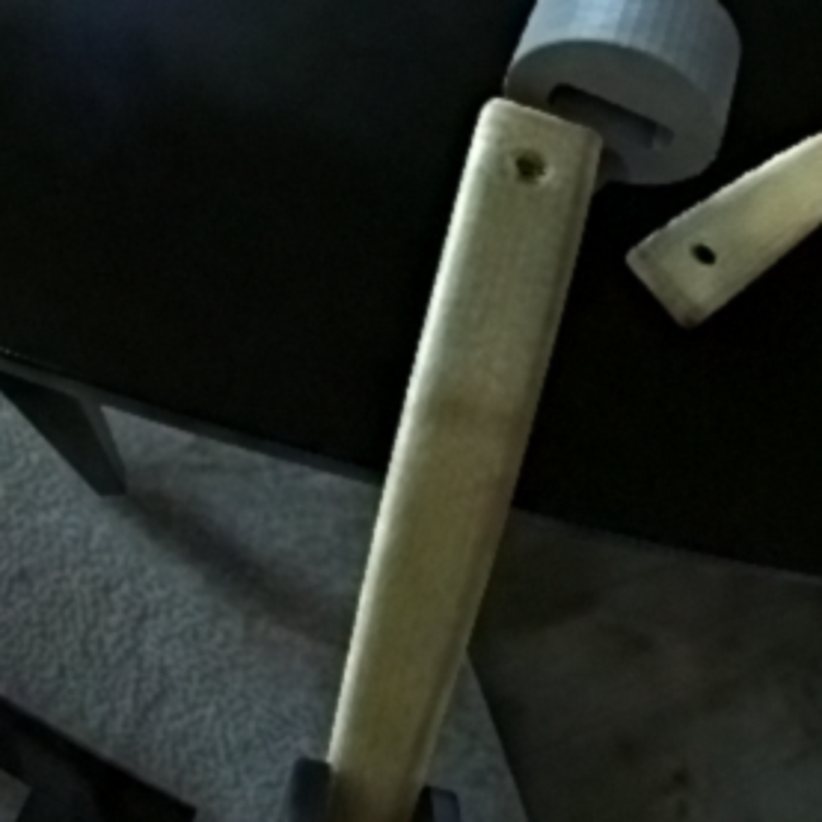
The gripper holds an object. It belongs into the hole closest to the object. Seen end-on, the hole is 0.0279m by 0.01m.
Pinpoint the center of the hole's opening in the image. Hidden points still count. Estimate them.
(611, 117)

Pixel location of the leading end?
(543, 118)

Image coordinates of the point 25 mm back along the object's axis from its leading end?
(519, 208)

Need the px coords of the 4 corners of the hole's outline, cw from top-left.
(556, 78), (679, 133), (662, 155), (543, 104)

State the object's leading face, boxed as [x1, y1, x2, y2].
[486, 95, 601, 141]

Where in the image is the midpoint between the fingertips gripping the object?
(363, 812)

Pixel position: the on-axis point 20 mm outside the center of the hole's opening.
(591, 179)

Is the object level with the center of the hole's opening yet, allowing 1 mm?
No

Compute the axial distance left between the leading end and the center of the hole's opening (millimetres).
6.7

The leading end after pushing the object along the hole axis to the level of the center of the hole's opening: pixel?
(551, 98)

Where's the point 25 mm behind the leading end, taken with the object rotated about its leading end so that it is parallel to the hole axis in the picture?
(513, 200)

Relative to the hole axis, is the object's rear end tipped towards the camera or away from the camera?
Away

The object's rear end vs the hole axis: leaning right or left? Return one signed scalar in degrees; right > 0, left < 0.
+3.5

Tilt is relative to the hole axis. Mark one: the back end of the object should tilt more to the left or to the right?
left
